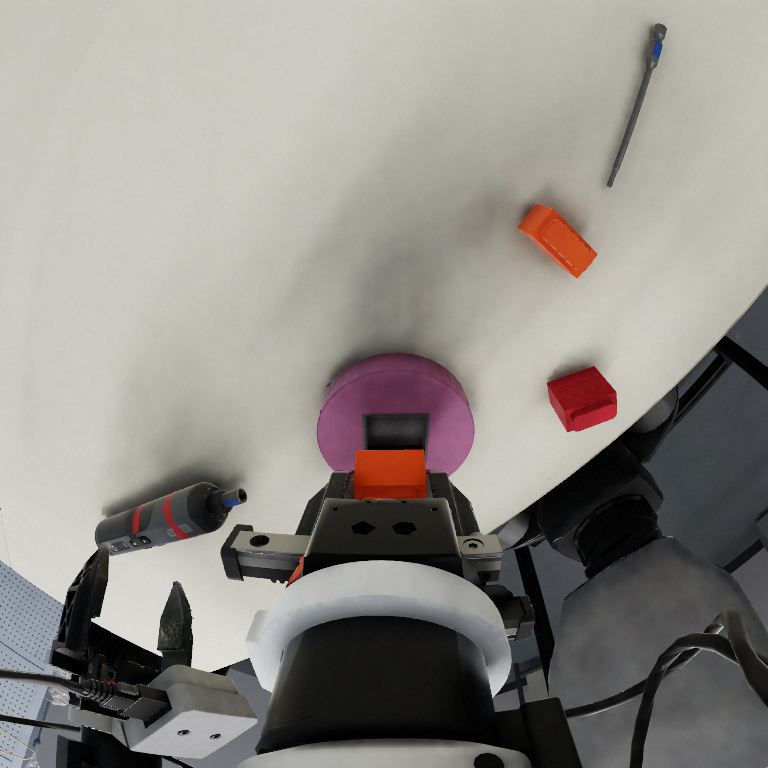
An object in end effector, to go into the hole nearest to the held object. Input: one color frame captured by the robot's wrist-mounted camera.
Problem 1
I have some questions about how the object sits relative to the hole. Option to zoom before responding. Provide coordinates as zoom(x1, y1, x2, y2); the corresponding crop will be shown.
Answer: zoom(300, 390, 440, 530)
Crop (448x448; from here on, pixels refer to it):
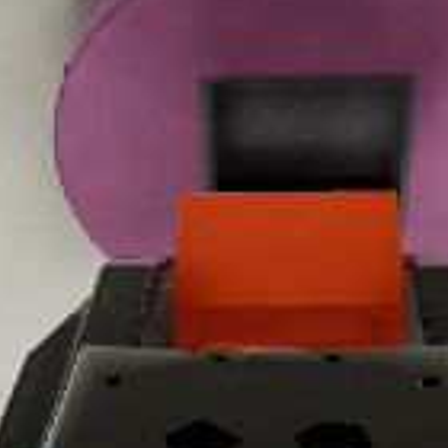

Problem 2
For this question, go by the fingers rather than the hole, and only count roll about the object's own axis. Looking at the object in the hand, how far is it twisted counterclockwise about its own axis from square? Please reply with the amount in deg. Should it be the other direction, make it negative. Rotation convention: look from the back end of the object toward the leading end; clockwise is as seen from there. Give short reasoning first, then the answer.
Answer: Across its leading end, its midline runs from [185, 257] to [390, 256]
Square in the fingers, that would run from [185, 258] to [391, 255]
So it's rolled about 1° clockwise
=> -1

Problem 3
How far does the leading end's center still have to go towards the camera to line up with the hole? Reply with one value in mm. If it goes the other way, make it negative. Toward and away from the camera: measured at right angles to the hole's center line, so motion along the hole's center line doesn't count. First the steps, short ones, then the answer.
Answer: Leading end at [288, 257], hole at [306, 159]
Gap along the axis ≈ 24.1 mm
Pushed straight in, it lands at [287, 157]
Its miss has a component of 2.3 px closer to the camera
Scale that way ≈ 4.64 px/mm
Offset = 2.3 / 4.64 = 0.5 mm
=> -0.5

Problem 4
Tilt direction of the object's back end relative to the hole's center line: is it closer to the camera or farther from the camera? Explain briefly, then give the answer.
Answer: If it were straight, the object would be seen about 44° from end-on
It's seen about 53° from end-on
Its back end leans 53 - 44 = 9° farther from the camera, so its leading end points closer to the camera
=> Farther

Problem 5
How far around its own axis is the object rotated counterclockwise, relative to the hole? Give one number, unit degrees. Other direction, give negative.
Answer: 0

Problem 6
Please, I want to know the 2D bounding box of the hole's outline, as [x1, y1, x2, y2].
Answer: [206, 80, 407, 231]

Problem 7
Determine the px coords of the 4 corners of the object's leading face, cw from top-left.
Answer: [179, 191], [397, 189], [385, 314], [192, 315]

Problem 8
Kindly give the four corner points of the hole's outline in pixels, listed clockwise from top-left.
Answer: [206, 82], [407, 80], [397, 229], [214, 231]

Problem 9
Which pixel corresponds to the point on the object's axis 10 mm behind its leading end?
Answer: [288, 310]

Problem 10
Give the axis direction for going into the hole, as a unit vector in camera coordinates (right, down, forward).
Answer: [0.00, -0.52, 0.86]

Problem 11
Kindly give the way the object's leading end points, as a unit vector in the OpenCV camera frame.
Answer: [0.01, -0.64, 0.77]

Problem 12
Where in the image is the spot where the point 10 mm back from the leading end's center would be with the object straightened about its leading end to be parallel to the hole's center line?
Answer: [288, 304]

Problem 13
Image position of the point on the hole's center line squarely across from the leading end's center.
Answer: [309, 259]

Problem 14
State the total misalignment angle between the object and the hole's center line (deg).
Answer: 9
